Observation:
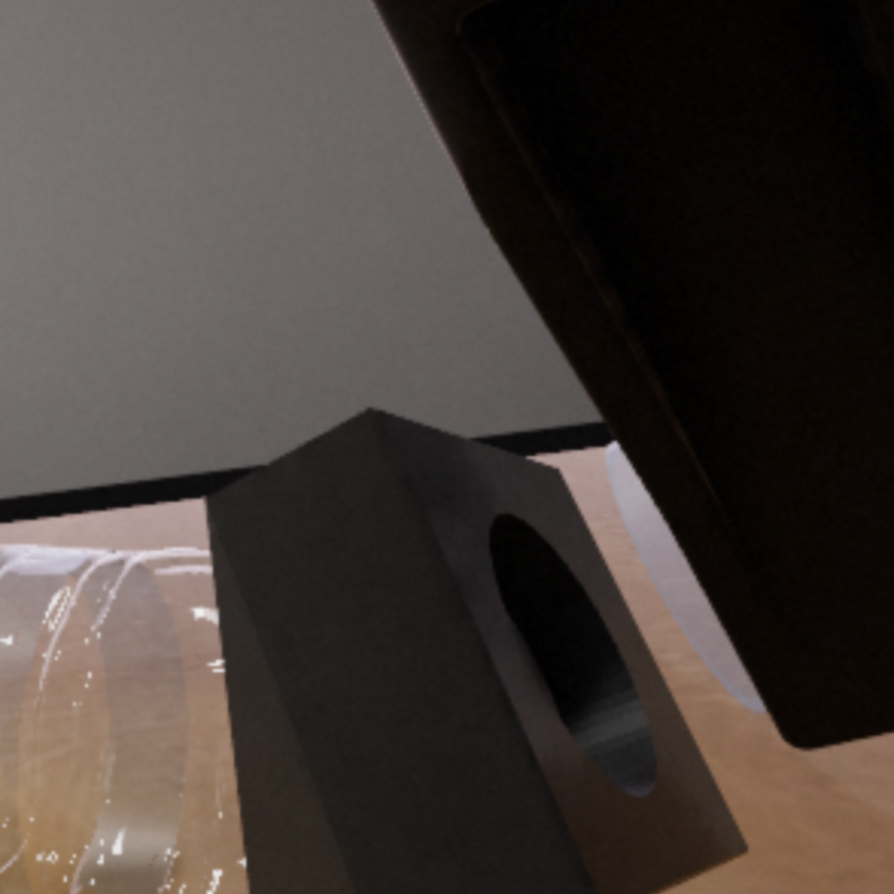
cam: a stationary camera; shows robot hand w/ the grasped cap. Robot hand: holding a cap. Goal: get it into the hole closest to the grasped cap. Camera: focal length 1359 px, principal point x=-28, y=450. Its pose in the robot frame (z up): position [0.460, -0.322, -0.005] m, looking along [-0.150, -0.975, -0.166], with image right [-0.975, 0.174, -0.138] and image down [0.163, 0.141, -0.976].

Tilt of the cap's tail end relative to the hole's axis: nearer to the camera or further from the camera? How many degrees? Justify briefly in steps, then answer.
If it were straight, the cap would be seen about 79° from end-on
It's seen about 79° from end-on
Its tail end leans 79 - 79 = 0°
Answer: 0°

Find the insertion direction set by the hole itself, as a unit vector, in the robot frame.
[0.68, -0.59, -0.44]

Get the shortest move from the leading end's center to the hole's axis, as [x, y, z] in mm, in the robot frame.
[-0.7, 0.9, -2.3]

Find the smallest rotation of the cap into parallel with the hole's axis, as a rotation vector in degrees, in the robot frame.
[0, 0, 0]

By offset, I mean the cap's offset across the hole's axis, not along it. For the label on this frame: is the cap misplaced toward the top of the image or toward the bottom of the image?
Top

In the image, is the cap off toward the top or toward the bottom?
Top

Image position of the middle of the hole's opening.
x=574, y=649

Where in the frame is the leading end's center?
x=687, y=573

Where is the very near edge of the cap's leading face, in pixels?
x=655, y=584

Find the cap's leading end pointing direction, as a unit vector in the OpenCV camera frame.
[-0.70, 0.46, 0.55]

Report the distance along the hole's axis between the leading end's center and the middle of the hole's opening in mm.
12.8 mm

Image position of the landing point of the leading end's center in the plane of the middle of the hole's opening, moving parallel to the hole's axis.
x=560, y=625

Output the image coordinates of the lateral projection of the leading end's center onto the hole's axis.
x=702, y=597

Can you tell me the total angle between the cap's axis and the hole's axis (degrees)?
1°
